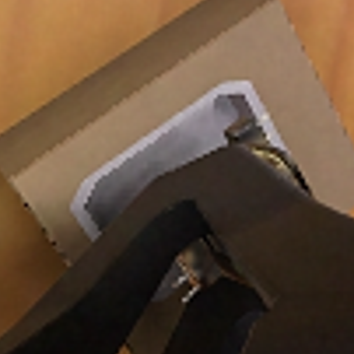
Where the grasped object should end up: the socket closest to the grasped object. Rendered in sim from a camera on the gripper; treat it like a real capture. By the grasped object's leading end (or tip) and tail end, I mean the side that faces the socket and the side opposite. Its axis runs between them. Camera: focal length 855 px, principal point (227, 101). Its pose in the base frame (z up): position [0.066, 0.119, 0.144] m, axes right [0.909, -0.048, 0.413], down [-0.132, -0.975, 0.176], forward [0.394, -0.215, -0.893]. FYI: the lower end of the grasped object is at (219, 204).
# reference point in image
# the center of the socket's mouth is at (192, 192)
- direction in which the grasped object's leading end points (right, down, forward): [-0.54, -0.07, 0.84]
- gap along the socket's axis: 1.38 cm
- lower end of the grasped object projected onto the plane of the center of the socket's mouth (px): (184, 179)

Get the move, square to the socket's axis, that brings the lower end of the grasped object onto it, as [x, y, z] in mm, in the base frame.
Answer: [1.3, -2.4, 0.0]

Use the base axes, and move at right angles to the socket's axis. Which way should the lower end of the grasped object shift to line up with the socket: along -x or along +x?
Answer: +x

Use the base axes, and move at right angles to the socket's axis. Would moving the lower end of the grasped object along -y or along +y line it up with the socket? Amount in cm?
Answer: -y, 0.24 cm

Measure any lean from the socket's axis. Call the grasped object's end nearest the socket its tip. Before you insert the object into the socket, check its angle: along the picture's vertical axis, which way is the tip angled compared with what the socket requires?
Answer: Down

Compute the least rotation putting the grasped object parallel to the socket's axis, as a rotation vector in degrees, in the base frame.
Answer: [5, -8, 0]

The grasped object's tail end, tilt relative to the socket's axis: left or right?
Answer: right

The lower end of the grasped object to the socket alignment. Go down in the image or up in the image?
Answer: down

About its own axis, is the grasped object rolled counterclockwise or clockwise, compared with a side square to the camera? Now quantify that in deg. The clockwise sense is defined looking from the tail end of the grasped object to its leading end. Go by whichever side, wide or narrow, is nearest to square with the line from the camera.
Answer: clockwise, 35°
